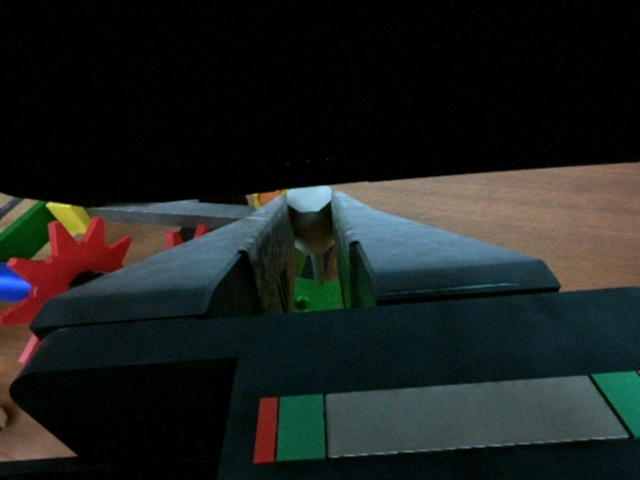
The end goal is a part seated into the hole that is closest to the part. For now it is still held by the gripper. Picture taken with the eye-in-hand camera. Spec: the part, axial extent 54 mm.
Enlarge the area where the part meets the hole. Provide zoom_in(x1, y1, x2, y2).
zoom_in(260, 220, 360, 320)
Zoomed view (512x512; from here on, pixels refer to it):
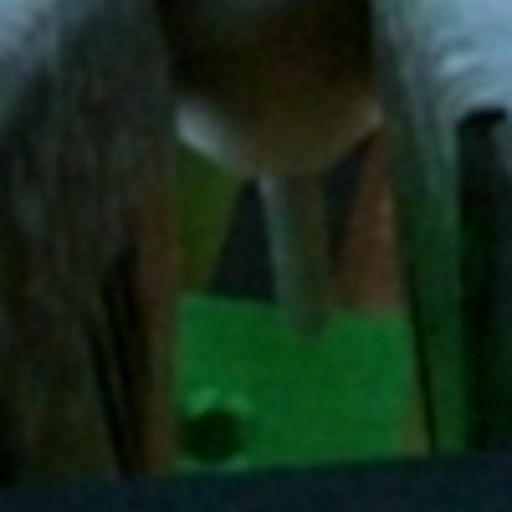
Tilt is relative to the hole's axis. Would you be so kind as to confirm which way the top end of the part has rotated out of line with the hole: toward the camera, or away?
Toward
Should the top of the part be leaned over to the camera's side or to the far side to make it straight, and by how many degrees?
To the far side, 6 degrees.
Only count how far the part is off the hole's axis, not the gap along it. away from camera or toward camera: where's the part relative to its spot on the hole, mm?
away from camera, 3.6 mm
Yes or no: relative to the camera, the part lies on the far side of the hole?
Yes
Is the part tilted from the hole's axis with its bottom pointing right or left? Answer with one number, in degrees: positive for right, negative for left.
-1
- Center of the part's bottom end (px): (311, 337)
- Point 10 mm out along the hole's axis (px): (192, 357)
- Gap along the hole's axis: 4.5 mm
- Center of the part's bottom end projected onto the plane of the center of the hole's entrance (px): (316, 369)
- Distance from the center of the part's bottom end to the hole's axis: 10.6 mm
